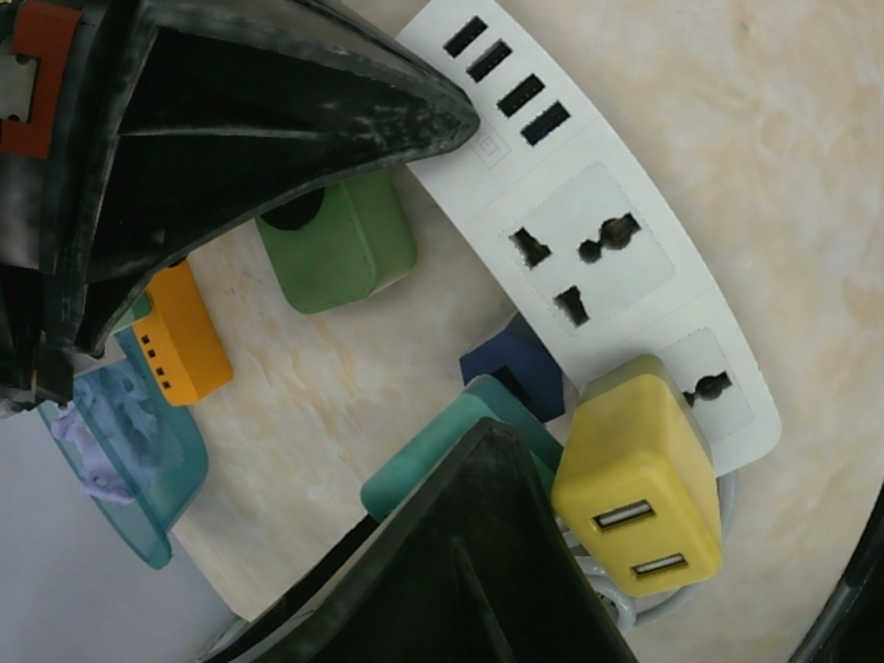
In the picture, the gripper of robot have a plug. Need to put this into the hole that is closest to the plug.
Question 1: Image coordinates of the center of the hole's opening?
(511, 387)

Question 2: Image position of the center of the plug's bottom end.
(528, 412)

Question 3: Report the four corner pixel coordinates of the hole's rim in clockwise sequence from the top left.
(489, 374), (505, 365), (532, 400), (516, 408)

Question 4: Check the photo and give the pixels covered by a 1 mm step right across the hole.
3.0

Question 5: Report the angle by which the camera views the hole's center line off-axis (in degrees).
34°

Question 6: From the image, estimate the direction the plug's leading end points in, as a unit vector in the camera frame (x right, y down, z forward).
[0.49, -0.33, 0.81]

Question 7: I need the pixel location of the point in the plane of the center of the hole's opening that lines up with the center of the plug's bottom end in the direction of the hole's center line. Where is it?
(529, 410)

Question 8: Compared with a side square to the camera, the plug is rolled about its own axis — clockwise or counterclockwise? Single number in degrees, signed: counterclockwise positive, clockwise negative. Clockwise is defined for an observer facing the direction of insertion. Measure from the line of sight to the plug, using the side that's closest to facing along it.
-14

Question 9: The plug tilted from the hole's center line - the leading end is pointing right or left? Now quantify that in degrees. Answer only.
right, 5°

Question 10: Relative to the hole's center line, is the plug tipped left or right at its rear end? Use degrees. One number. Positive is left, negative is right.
5

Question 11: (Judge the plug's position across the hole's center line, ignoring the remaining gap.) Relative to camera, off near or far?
Far

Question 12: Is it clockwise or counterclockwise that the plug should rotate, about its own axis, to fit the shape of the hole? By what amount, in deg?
clockwise, 12°

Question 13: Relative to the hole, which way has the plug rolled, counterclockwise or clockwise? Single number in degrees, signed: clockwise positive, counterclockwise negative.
-12

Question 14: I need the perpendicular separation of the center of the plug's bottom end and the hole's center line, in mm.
10.2 mm
